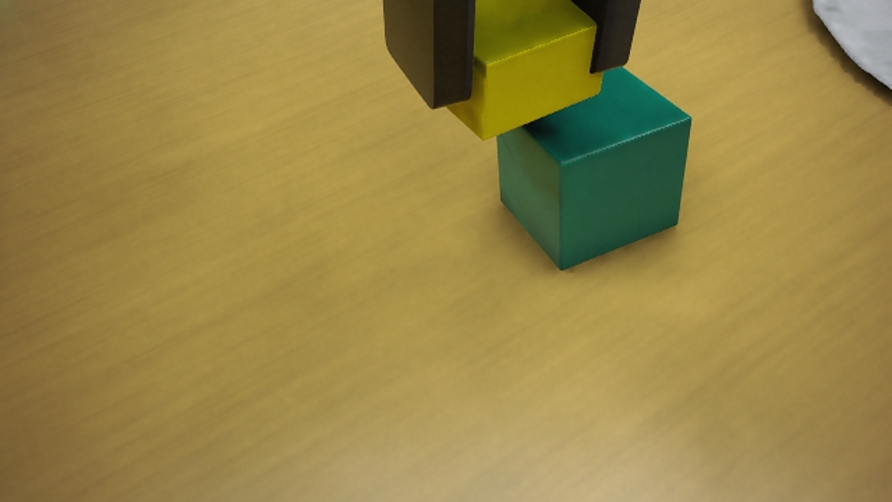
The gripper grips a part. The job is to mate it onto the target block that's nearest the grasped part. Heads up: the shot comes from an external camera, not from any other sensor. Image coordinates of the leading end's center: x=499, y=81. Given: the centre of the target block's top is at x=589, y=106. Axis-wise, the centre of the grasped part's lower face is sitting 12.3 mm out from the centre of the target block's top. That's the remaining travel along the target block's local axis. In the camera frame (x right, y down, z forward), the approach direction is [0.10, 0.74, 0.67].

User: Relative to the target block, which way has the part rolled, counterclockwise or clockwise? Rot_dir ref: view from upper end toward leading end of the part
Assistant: counterclockwise

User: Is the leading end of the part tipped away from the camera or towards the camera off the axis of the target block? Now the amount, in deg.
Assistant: away, 3°

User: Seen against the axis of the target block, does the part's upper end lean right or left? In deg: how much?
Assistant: right, 6°

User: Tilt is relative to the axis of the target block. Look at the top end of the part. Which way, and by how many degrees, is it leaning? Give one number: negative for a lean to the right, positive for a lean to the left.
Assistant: -6°

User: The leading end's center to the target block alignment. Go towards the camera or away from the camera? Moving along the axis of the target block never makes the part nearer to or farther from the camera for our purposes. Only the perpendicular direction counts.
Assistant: away

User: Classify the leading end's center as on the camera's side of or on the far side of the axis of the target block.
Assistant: camera's side

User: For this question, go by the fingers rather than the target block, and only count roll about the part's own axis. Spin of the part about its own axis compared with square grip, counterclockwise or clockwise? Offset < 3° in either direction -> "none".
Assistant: counterclockwise

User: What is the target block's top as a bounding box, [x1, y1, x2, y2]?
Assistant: [491, 57, 694, 165]

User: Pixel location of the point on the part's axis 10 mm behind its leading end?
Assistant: x=502, y=32

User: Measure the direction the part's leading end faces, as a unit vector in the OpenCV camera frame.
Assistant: [0.00, 0.70, 0.72]

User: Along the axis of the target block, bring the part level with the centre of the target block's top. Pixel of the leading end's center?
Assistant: x=502, y=138
